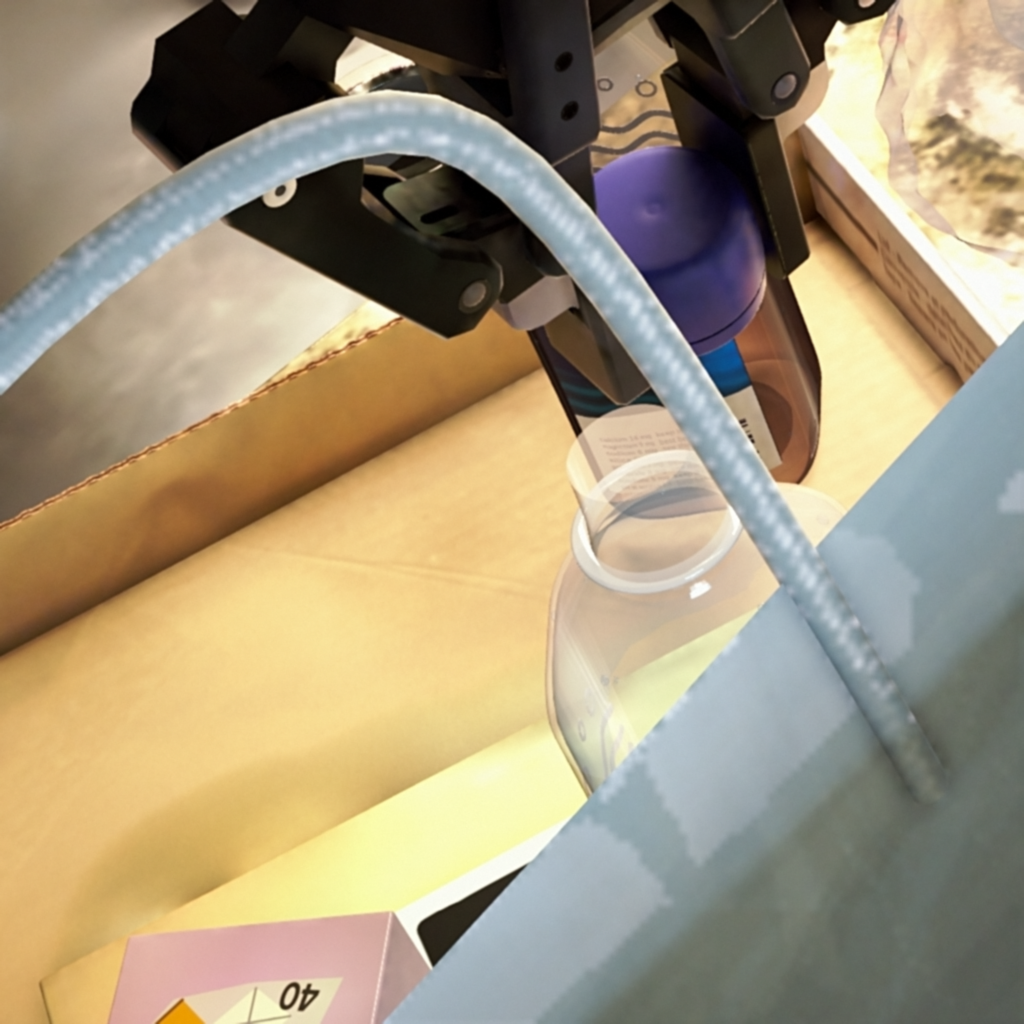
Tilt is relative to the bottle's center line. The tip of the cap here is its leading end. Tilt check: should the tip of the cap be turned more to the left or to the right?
right
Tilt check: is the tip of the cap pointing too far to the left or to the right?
left
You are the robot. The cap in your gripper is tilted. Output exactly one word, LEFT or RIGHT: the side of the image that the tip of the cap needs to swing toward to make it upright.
RIGHT
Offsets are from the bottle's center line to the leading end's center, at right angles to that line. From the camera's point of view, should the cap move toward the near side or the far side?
Toward the far side.
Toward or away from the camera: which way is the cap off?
Toward the camera
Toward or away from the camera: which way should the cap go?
Away from the camera
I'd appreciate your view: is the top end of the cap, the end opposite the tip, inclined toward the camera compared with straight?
Yes
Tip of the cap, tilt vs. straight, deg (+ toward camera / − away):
-9°
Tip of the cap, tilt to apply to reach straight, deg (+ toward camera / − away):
9°
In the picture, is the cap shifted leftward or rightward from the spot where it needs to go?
It's shifted rightward.
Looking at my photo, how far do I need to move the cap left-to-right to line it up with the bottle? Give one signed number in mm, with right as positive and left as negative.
-18.7 mm
